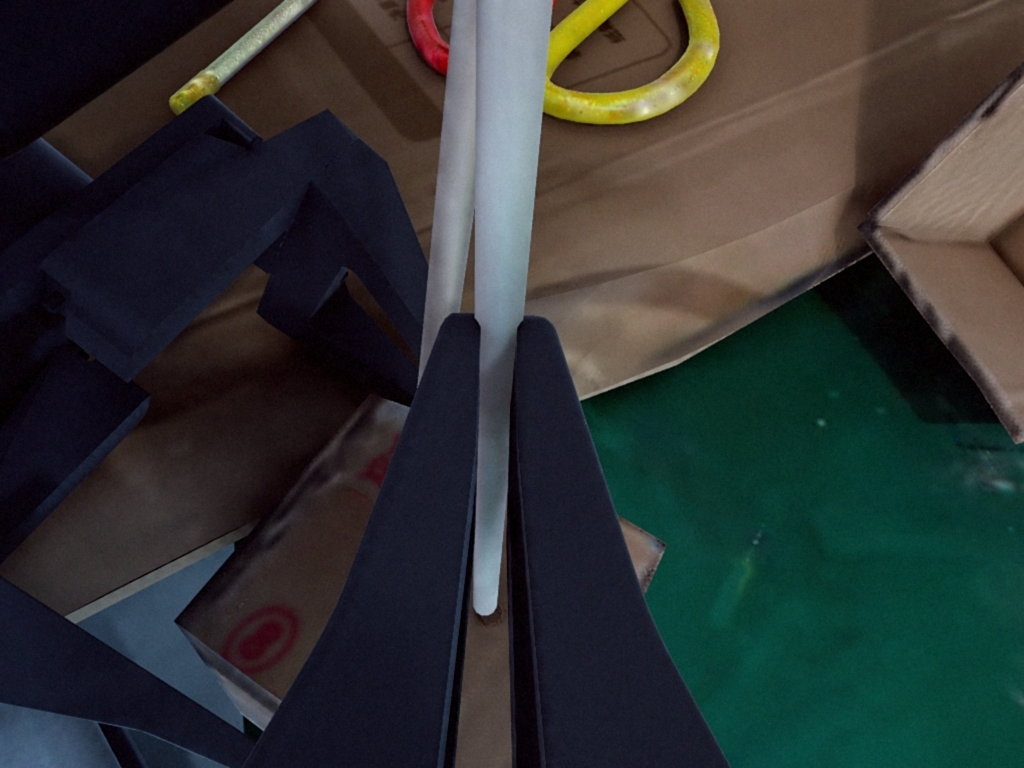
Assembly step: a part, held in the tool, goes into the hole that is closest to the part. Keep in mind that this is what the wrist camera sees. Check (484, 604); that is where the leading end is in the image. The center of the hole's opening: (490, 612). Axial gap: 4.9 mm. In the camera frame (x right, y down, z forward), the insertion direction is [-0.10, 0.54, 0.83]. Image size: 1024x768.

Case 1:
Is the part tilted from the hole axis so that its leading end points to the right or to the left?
right
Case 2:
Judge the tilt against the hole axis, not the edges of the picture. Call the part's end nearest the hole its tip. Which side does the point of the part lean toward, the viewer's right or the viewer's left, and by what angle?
The viewer's right, 2°
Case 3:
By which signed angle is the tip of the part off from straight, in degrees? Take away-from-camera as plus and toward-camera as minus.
+4°
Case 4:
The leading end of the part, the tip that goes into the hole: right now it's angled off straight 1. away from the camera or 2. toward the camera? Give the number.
1
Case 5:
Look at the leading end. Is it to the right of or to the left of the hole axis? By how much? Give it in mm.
left, 1.5 mm
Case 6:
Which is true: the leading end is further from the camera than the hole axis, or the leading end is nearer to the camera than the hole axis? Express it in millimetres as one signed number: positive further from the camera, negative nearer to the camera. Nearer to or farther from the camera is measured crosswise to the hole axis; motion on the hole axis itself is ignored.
-0.4
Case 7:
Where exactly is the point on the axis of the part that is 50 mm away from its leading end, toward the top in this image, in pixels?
(489, 518)
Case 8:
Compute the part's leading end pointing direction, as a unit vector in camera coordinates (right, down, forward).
[-0.04, 0.49, 0.87]
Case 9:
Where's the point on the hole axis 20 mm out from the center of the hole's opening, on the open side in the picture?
(498, 578)
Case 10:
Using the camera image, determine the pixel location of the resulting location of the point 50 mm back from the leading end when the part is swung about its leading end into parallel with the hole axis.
(508, 497)
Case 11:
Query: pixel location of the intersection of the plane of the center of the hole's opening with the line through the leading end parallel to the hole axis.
(483, 612)
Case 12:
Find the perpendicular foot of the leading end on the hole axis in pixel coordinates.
(492, 604)
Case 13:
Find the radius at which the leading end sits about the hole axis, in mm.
1.6 mm
